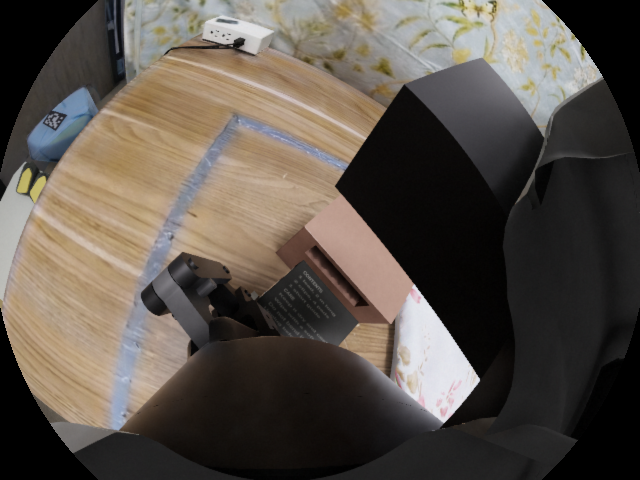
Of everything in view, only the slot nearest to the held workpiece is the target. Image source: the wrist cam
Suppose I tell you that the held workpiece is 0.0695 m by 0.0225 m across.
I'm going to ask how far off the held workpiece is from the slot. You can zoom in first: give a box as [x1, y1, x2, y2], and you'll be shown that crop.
[240, 200, 420, 380]
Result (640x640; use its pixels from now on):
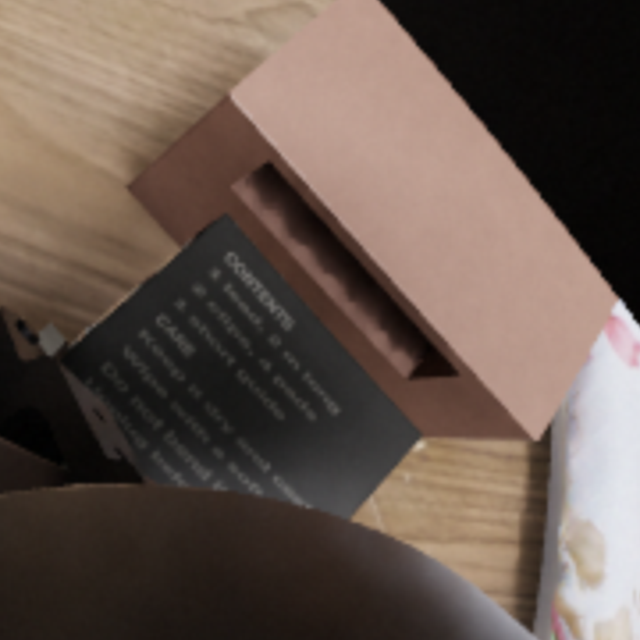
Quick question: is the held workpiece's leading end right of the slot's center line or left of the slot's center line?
right
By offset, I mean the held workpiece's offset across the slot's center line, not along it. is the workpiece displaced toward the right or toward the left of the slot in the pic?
toward the right
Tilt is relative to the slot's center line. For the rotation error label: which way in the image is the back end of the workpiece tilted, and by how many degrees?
Left, 4°
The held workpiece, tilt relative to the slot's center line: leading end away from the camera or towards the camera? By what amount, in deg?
towards, 3°
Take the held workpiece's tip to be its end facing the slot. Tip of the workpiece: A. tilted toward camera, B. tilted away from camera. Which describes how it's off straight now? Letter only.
A
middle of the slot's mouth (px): (344, 280)
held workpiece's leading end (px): (309, 332)
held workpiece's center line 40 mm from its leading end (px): (189, 451)
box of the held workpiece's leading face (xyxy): [200, 211, 424, 435]
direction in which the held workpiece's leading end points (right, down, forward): [0.67, -0.58, 0.46]
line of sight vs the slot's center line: 64°
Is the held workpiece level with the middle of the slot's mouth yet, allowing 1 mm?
no
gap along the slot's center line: 17.1 mm
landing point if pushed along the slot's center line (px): (351, 283)
